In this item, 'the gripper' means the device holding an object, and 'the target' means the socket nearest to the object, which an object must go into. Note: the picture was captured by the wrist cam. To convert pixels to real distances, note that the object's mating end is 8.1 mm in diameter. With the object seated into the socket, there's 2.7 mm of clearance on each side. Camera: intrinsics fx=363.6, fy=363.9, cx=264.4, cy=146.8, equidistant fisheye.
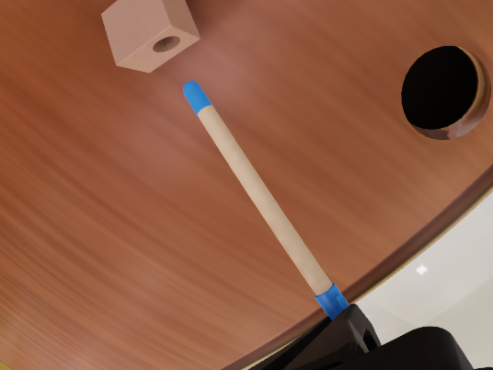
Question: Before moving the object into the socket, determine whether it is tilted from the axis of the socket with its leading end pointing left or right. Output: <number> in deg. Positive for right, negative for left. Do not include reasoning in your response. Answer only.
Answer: -10
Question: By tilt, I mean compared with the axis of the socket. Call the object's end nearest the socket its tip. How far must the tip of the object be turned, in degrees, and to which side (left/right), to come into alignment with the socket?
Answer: 10 degrees, right
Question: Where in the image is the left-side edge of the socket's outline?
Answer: [152, 49]
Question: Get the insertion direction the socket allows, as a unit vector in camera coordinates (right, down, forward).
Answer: [-0.40, -0.91, 0.11]
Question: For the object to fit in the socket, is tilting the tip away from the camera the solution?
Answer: No
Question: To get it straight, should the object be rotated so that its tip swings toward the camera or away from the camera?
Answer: Toward the camera
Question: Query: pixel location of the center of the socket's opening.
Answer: [166, 44]
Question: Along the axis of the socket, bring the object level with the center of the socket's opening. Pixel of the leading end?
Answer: [171, 41]
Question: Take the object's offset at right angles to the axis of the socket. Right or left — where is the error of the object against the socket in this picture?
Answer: Right
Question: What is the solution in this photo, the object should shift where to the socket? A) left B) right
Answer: A
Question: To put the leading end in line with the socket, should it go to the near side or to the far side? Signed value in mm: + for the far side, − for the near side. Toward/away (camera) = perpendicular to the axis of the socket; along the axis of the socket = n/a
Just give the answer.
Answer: 1
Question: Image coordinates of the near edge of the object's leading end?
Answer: [187, 81]
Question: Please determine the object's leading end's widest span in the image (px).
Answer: 16 px
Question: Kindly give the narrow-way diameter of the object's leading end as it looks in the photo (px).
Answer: 7 px
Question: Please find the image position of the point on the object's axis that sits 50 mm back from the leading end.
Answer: [251, 181]
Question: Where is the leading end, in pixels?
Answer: [188, 84]
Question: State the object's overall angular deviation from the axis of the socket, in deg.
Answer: 11°
